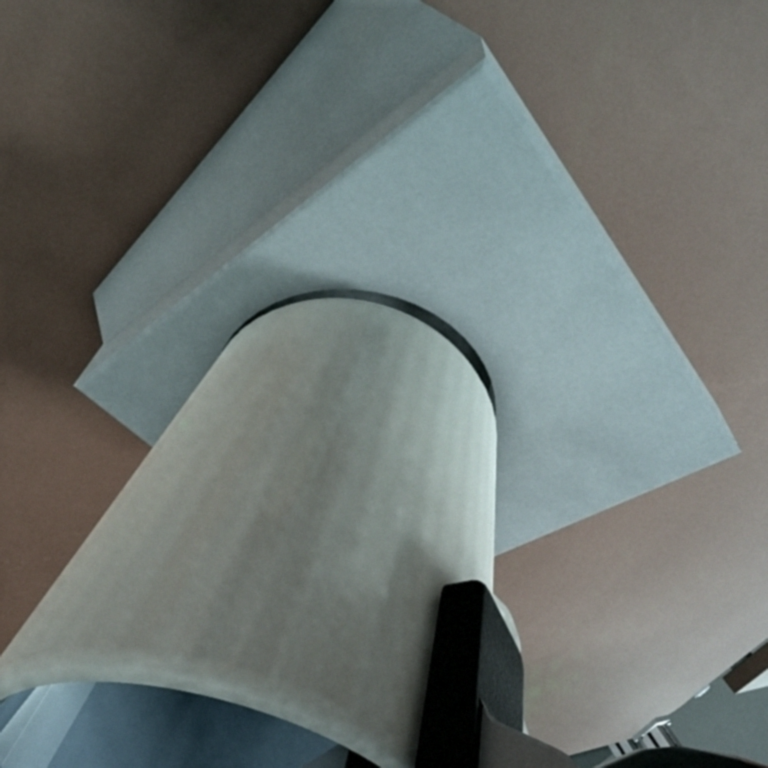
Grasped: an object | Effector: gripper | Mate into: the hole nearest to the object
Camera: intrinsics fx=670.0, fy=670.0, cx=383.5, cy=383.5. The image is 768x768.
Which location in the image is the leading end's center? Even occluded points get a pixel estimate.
(352, 421)
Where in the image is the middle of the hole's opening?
(352, 413)
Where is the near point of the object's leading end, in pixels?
(372, 299)
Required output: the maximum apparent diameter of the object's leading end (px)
281 px
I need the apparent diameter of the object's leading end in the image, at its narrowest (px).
217 px
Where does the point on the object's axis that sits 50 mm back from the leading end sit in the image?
(305, 560)
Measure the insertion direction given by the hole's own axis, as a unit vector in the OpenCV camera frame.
[0.07, -0.60, 0.79]
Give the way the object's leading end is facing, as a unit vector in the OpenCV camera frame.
[0.17, -0.56, 0.81]
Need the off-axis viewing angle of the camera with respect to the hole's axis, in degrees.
40°
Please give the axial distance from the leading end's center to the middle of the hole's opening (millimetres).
4 mm
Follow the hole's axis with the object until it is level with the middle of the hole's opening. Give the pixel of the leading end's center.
(354, 411)
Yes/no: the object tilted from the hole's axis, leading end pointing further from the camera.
yes
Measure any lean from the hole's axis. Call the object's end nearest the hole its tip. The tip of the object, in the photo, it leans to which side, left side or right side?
right
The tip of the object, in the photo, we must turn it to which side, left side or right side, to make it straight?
left
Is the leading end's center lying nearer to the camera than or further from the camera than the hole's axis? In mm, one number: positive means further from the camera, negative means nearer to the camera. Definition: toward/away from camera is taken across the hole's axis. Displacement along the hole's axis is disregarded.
-1
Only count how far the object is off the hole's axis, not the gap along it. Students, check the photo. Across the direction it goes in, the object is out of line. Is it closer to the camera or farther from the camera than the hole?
Closer
